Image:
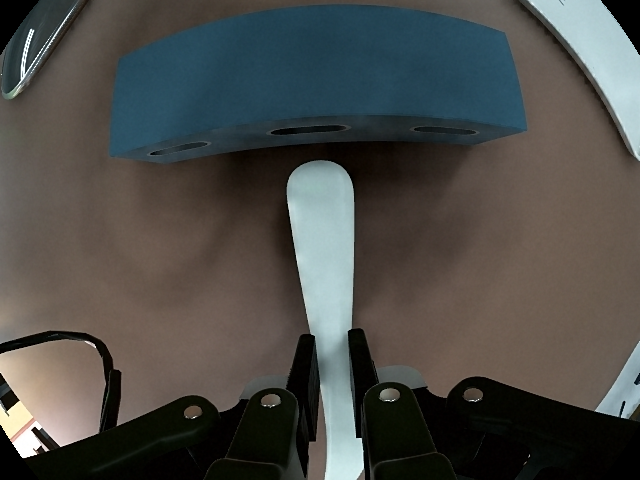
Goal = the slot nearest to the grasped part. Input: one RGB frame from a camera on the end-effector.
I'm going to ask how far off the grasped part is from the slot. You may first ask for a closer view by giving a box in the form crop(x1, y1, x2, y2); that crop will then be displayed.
crop(120, 80, 450, 410)
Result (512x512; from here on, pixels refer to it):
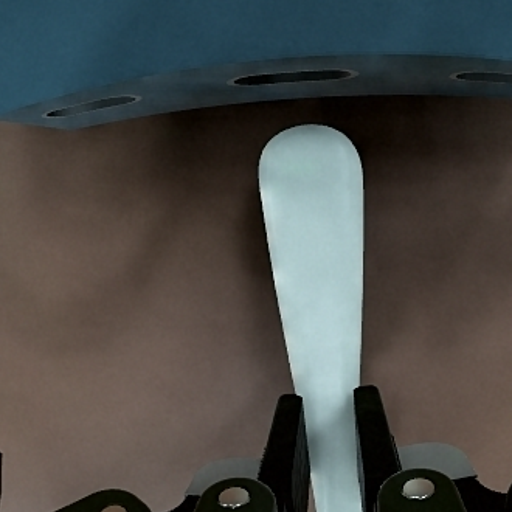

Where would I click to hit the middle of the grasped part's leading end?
(306, 125)

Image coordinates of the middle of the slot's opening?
(292, 77)

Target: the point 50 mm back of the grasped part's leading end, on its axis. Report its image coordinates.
(322, 336)

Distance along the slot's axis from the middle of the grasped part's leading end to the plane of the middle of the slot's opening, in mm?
10 mm

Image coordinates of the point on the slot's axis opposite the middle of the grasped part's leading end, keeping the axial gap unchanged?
(294, 121)

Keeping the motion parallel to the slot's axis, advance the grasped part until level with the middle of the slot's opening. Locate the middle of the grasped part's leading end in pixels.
(303, 85)

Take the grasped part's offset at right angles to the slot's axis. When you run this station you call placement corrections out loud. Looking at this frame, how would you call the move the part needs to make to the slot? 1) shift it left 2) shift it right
1

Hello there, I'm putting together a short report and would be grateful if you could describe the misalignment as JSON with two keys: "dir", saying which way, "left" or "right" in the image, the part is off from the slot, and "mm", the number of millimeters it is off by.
{"dir": "right", "mm": 3}

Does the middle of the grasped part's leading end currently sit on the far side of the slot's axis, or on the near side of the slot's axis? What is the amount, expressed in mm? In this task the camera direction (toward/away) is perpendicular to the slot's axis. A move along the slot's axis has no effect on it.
far side, 9 mm

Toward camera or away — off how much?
9 mm away from the camera.

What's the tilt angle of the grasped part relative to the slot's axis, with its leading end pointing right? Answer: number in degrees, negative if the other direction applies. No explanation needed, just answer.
-1

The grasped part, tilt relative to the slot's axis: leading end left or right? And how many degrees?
left, 1 degree

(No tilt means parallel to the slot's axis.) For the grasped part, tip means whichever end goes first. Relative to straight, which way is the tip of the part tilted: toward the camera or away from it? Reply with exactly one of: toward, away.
away

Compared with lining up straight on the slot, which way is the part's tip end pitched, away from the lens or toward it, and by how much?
Away from the lens, 10°
